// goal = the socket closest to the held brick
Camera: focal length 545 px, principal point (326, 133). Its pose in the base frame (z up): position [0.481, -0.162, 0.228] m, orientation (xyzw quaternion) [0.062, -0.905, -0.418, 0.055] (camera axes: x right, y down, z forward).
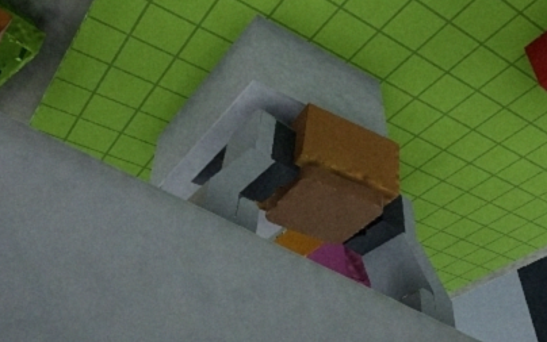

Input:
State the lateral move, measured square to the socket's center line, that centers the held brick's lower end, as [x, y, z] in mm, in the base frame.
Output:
[20.9, 19.9, 0.0]

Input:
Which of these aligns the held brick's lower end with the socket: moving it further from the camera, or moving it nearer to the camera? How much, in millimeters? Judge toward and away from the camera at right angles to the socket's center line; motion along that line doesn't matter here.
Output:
Further, 17.4 mm

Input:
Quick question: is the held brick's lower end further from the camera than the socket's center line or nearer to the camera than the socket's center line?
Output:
Nearer

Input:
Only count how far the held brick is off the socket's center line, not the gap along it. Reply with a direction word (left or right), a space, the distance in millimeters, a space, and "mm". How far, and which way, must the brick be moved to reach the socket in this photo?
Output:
left 23.0 mm

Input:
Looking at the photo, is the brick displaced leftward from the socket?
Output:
No

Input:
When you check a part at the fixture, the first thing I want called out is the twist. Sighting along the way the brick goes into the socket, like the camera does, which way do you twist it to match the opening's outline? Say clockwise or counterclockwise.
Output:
clockwise

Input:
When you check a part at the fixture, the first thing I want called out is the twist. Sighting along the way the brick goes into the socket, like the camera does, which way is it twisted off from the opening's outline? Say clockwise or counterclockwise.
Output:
counterclockwise

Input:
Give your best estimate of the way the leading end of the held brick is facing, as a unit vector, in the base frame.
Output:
[-0.12, -0.02, -0.99]

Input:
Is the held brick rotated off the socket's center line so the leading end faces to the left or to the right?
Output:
Right

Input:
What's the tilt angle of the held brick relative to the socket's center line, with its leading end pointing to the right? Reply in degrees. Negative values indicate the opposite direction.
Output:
7

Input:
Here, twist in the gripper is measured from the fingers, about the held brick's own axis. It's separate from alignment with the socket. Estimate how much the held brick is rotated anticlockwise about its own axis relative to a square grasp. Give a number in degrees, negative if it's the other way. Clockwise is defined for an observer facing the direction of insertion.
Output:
10
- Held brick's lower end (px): (328, 150)
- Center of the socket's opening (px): (258, 174)
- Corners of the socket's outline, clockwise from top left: (240, 129), (327, 165), (272, 210), (190, 181)
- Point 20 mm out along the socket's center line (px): (256, 225)
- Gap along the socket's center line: 3.9 mm
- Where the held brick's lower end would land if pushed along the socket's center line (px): (328, 140)
